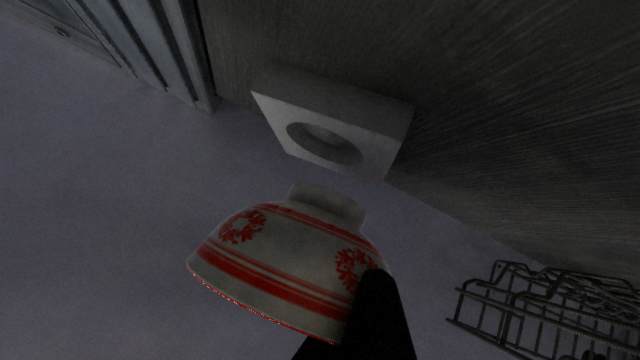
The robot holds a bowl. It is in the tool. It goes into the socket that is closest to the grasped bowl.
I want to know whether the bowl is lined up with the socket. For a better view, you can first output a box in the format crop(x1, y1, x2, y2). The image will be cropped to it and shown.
crop(180, 70, 450, 340)
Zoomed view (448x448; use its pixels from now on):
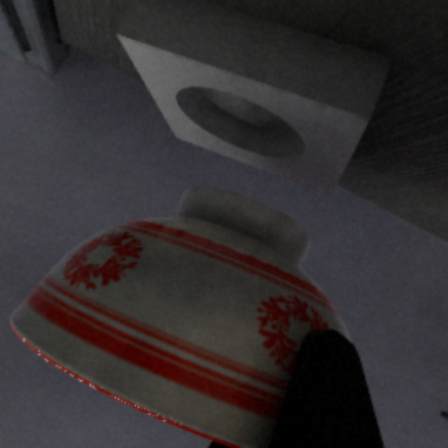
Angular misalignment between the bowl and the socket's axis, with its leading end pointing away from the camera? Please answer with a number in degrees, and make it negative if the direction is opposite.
+4
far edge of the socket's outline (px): [234, 145]
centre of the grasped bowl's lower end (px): [247, 215]
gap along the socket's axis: 30.9 mm
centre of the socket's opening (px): [239, 125]
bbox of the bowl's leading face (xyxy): [186, 184, 311, 241]
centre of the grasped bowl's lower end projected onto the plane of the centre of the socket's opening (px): [278, 141]
